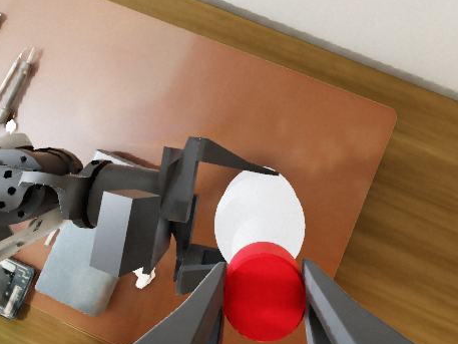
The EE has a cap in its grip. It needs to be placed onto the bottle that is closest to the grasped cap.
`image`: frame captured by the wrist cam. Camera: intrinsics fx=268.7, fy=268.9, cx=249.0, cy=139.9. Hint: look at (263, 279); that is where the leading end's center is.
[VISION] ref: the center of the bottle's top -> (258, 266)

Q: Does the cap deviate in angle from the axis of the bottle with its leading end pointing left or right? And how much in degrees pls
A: Left, 1°
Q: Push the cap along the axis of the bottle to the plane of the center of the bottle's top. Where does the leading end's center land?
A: (262, 258)
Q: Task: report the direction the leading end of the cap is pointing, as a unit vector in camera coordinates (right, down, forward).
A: [0.02, 0.09, 1.00]
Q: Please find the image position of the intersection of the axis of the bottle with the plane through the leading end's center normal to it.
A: (258, 289)
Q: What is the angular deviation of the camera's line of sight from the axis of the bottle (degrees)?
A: 21°
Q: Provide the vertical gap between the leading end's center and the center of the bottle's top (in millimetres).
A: 24.3 mm
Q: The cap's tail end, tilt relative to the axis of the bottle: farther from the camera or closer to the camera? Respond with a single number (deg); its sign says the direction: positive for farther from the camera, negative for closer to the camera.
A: -1
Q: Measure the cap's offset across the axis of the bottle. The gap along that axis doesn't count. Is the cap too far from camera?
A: No
